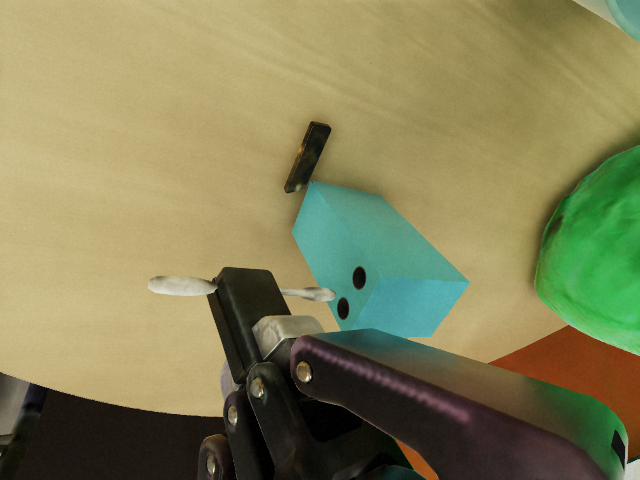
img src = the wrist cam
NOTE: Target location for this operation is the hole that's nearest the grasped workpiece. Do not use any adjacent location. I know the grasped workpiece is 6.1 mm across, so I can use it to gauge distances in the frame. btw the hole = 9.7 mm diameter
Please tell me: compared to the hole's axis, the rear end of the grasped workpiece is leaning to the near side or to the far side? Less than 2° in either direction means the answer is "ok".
Near side

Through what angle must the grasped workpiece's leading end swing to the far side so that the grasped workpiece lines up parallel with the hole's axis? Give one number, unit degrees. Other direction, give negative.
-15

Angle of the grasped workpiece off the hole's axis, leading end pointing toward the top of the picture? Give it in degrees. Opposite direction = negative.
-1

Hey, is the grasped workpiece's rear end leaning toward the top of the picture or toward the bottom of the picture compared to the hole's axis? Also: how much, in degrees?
Up, 1°

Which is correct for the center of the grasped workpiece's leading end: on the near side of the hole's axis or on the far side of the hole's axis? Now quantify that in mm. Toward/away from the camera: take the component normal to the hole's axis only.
Near side, 2.2 mm

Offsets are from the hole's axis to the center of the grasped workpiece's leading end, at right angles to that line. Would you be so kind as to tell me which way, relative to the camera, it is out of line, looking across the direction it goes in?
Toward the camera
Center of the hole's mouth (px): (342, 308)
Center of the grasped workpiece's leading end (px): (334, 295)
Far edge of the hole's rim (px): (337, 308)
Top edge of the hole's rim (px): (343, 298)
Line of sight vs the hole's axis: 57°
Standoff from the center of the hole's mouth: 6.2 mm
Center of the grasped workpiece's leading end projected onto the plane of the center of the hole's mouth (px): (345, 295)
